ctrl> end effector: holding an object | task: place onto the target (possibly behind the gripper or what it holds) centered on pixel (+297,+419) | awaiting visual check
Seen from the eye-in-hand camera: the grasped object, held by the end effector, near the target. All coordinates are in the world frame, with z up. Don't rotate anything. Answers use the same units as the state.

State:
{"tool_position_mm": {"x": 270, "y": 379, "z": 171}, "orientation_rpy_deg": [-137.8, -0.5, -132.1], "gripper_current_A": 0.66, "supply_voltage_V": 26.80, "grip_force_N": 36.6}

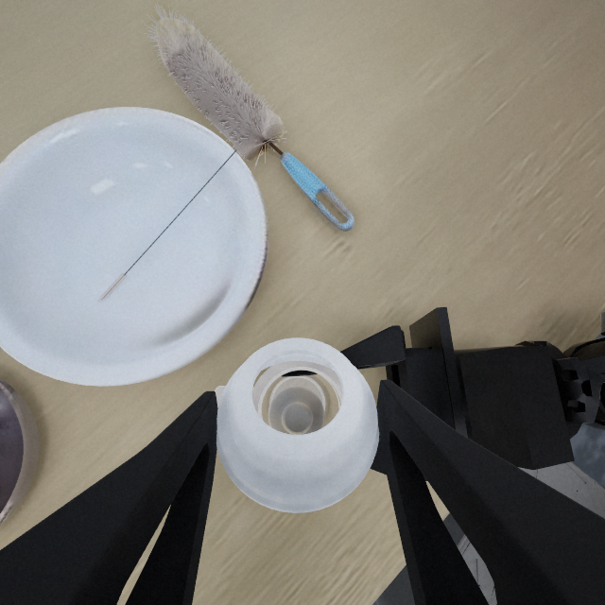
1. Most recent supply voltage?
26.80 V
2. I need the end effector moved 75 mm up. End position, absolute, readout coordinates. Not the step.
{"x": 270, "y": 379, "z": 246}
